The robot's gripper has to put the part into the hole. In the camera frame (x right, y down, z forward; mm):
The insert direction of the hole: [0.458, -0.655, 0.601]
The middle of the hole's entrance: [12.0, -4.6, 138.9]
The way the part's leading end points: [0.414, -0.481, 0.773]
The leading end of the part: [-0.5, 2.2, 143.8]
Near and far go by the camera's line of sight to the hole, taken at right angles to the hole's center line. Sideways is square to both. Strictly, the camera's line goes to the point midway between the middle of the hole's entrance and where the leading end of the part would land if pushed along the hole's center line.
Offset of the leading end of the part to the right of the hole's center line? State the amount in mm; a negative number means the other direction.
-6.8

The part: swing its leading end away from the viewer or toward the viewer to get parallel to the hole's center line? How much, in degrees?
14° toward

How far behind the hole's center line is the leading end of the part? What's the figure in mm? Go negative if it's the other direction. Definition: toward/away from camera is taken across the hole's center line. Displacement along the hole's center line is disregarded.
+11.4
